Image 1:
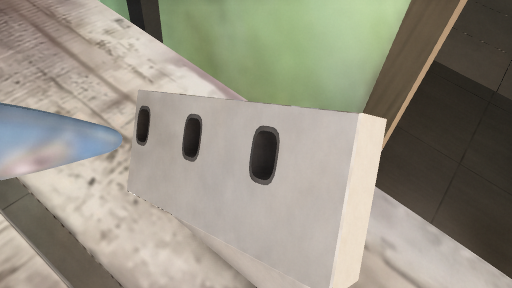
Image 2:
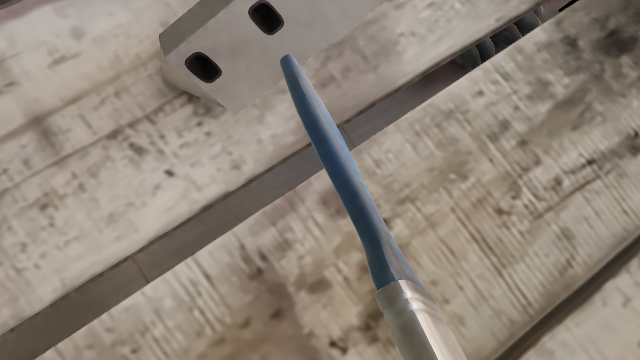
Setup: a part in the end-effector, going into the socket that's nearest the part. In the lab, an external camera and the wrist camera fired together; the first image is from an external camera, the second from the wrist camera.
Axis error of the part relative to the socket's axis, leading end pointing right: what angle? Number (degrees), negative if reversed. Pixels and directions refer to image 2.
-1
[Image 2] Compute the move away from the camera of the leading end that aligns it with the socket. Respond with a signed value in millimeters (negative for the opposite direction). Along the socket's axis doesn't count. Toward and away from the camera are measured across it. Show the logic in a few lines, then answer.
Image 2: leading end at [285, 57], socket at [266, 17]
Image 1: leading end at [121, 139], socket at [191, 137]
Let g be the gap along the axis, d the offset away from image 2's camera, and s the offset to the right in image 2
s ≈ 0.2 mm
In image 2 it looks 15.5 mm out along the axis: 0.56 g + 0.83 d = 15.5
In image 1 it looks 20.3 mm out along the axis: 0.79 g + 0.21 d - 0.57 s = 20.3
Solving: g = 25.4 mm, d = 1.5 mm
Final answer: -1.5
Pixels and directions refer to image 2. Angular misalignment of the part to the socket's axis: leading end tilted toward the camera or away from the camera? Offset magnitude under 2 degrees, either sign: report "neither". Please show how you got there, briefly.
If it were straight, the part would be seen about 38° from end-on
It's seen about 42° from end-on
Its back end leans 42 - 38 = 4° away from the camera, so its leading end points toward the camera
Final answer: Toward
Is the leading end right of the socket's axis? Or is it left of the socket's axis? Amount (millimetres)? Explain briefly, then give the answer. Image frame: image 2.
Leading end at [285, 57], socket at [266, 17]
Gap along the axis ≈ 25.4 mm
Pushed straight in, it lands at [268, 20]
Its miss has a component of 0.5 px right
Scale that way ≈ 2.48 px/mm
Offset = 0.5 / 2.48 = 0.2 mm
Final answer: 0.2 mm right
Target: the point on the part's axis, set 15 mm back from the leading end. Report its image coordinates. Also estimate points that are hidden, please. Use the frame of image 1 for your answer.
[65, 140]
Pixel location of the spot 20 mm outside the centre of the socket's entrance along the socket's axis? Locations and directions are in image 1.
[139, 134]
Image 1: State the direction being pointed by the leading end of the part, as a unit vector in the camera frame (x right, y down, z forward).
[0.67, -0.03, 0.75]
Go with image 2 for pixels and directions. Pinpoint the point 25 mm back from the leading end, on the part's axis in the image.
[307, 101]
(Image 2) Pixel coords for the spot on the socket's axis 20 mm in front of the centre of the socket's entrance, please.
[279, 45]
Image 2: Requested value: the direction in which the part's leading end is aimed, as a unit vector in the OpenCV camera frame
[-0.34, -0.75, 0.57]
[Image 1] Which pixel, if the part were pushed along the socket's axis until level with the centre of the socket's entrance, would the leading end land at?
[190, 142]
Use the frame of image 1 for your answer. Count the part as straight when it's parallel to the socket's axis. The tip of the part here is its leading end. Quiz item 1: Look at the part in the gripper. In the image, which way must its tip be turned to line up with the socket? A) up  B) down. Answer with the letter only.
B
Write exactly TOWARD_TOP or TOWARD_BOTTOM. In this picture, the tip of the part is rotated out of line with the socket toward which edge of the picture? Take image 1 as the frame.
TOWARD_TOP
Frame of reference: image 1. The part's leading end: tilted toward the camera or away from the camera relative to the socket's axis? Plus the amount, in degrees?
1 degree toward
